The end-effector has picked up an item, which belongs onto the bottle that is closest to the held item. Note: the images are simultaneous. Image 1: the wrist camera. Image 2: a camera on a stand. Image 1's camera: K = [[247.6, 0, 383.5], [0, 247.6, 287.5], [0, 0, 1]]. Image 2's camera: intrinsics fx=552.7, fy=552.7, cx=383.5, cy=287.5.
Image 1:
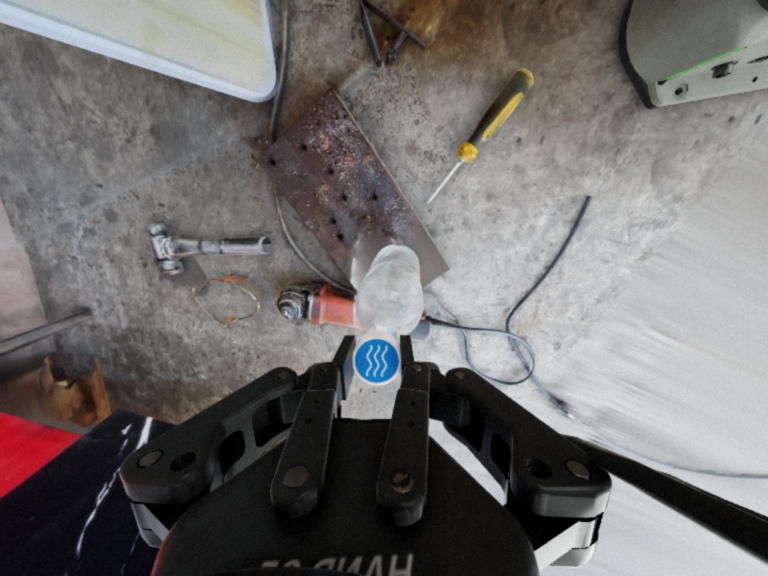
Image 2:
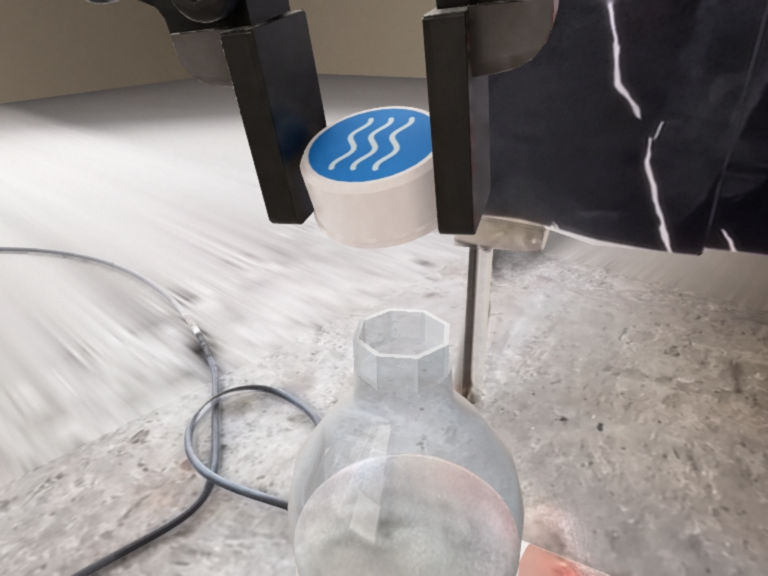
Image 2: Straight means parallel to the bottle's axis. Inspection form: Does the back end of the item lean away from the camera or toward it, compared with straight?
The back end leans 18° toward the camera.
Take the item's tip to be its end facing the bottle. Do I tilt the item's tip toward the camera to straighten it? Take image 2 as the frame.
Yes.
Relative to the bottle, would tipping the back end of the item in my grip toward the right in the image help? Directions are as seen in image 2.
Yes
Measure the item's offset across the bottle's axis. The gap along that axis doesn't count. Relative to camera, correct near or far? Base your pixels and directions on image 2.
Far
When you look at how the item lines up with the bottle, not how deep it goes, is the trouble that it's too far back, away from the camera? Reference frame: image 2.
No
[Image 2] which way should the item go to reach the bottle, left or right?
right
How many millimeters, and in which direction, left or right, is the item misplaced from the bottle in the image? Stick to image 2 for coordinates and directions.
3.3 mm, left
